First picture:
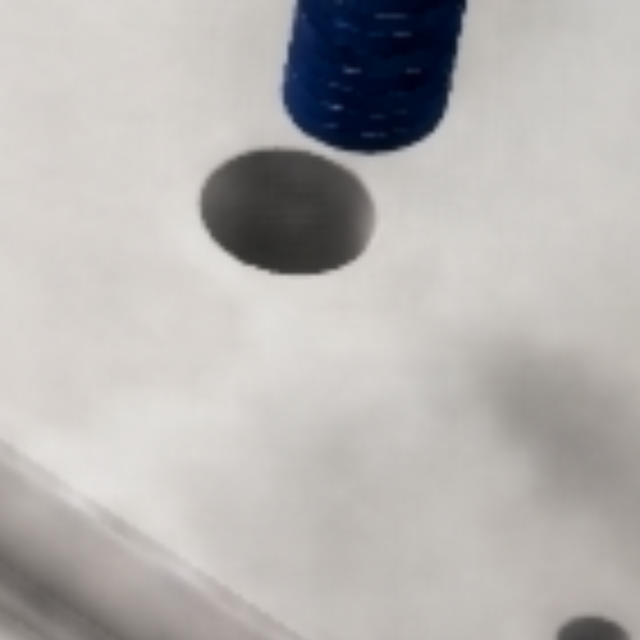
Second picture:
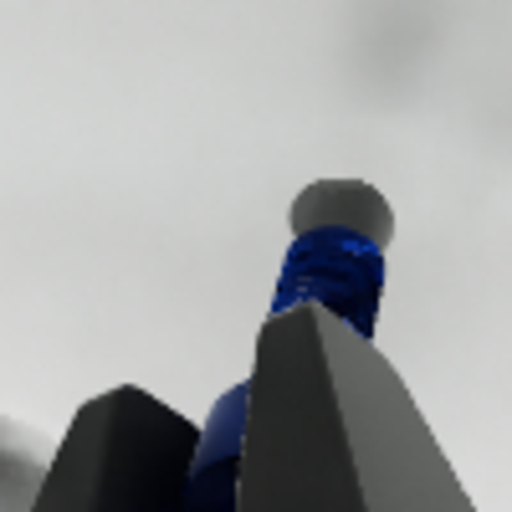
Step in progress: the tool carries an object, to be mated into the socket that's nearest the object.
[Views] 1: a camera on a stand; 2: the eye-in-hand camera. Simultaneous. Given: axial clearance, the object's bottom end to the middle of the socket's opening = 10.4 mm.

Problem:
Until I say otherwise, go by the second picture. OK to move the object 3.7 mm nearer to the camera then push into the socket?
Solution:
No. That move goes the wrong way. Move the object 3.7 mm further from the camera. Then slide it straight in.
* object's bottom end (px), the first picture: [363, 101]
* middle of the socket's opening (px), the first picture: [289, 210]
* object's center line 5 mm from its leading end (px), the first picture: [377, 25]
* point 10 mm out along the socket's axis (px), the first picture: [312, 64]
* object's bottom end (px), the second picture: [335, 263]
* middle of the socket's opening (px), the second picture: [341, 222]
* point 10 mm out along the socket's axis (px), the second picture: [324, 295]
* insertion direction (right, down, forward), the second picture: [0.17, -0.59, 0.79]
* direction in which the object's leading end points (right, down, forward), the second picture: [0.17, -0.59, 0.79]
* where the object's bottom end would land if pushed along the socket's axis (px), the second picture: [353, 187]
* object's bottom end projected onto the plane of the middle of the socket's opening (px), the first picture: [338, 253]
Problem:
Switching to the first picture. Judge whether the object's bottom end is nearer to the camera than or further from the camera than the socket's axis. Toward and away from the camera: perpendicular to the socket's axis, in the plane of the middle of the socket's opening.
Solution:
nearer
